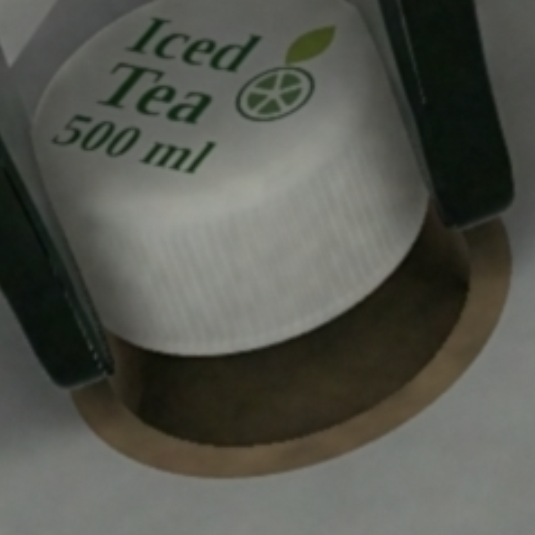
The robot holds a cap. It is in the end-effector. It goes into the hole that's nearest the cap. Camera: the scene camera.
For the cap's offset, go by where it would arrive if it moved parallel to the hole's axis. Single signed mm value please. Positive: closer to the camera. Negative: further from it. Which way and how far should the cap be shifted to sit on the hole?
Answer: 7.9
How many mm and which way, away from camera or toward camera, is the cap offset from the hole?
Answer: 7.9 mm away from the camera.
